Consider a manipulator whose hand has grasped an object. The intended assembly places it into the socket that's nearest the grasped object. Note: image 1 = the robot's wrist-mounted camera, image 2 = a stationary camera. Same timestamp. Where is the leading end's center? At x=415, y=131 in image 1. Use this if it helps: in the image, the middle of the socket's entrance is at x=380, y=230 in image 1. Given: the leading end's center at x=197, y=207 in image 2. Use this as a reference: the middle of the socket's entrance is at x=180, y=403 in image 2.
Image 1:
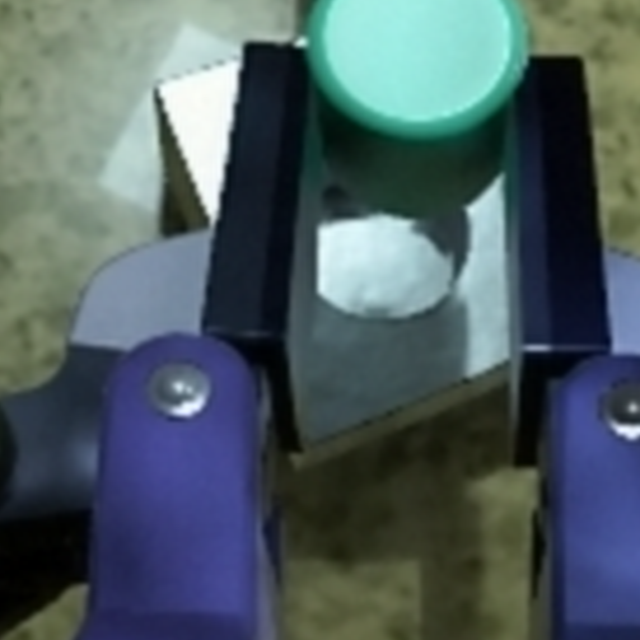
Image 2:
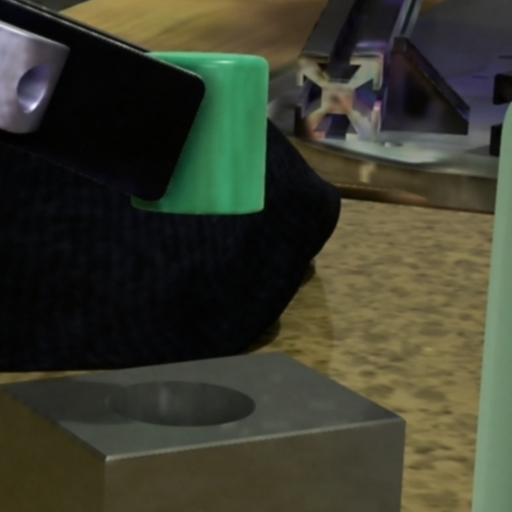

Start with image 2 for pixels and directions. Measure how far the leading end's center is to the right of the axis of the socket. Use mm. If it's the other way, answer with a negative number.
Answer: 1.6
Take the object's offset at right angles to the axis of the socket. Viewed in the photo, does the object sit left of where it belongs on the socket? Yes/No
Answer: No
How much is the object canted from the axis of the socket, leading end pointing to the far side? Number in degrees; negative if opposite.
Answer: -8
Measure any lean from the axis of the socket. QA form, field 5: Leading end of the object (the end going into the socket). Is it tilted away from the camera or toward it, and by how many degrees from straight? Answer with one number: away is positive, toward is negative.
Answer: -8°
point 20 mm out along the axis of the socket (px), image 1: x=398, y=184
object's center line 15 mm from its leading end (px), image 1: x=415, y=78
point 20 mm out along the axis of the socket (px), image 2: x=184, y=291
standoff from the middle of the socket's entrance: 34.6 mm
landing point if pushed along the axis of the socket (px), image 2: x=189, y=403
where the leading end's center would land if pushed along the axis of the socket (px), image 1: x=380, y=219
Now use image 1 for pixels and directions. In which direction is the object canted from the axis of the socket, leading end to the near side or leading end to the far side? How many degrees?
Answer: far side, 2°
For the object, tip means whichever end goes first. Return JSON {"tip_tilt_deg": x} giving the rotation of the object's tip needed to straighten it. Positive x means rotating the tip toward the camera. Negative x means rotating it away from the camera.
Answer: {"tip_tilt_deg": 2}
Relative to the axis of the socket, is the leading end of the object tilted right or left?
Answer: right
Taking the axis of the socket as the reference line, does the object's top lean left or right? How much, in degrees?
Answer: left, 8°
